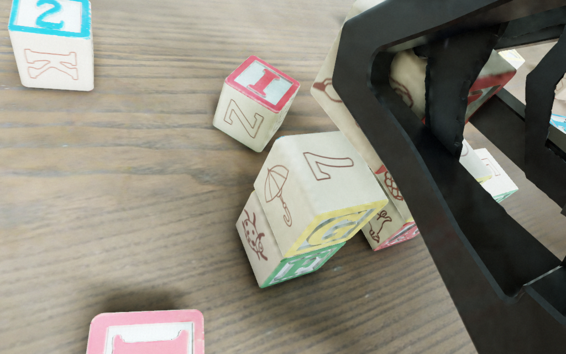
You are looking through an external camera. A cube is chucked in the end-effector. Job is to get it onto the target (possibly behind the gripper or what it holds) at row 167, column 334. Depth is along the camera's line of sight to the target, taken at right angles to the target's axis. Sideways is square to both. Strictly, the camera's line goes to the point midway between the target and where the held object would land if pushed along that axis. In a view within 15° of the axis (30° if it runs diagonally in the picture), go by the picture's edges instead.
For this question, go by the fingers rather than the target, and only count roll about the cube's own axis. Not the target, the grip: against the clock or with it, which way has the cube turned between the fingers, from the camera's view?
against
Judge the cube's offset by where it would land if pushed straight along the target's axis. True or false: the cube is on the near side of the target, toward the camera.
False
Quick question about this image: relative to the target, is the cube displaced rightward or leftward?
It's displaced rightward.
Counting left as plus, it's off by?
-1.5 mm
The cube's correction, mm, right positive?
-1.5 mm
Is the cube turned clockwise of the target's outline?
No.
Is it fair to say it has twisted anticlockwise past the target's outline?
Yes
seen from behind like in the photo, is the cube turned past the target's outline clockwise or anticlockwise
anticlockwise
